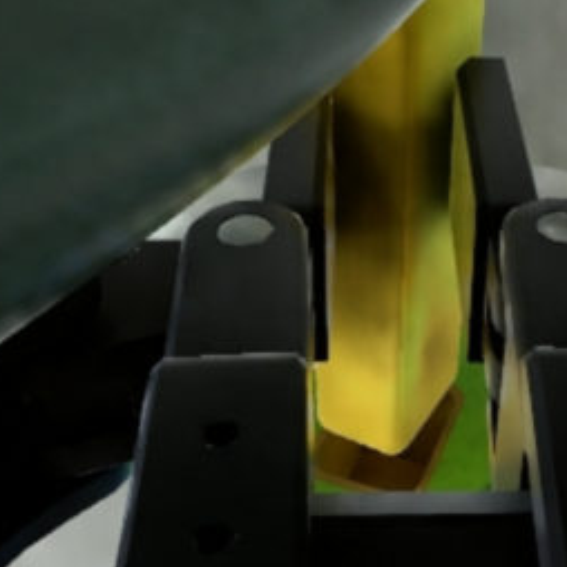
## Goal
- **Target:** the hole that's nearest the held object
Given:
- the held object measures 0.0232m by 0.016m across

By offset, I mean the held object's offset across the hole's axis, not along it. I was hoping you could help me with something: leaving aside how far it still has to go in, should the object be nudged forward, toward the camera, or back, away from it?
back
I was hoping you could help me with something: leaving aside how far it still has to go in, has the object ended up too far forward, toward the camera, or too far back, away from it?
forward
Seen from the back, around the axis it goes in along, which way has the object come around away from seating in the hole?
Clockwise
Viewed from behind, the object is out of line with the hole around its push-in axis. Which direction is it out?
Clockwise
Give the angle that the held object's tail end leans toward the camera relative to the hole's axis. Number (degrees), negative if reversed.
-2
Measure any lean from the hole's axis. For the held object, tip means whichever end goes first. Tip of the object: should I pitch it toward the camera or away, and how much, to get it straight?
Away, 2°
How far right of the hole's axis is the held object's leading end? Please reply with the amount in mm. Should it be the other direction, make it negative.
0.2
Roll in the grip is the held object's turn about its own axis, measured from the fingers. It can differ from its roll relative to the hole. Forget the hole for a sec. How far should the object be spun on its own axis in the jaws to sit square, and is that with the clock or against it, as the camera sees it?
29 degrees against the clock
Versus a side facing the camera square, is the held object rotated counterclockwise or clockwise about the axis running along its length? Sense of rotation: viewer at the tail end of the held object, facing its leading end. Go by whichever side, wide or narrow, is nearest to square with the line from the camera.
clockwise
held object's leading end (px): (388, 404)
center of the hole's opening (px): (386, 429)
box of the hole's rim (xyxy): [307, 368, 459, 499]
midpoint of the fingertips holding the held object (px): (392, 123)
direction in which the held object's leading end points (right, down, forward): [-0.03, 0.83, 0.55]
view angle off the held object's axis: 47°
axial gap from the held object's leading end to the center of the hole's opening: 8.8 mm
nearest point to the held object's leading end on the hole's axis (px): (387, 391)
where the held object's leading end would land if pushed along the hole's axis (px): (387, 442)
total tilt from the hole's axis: 2°
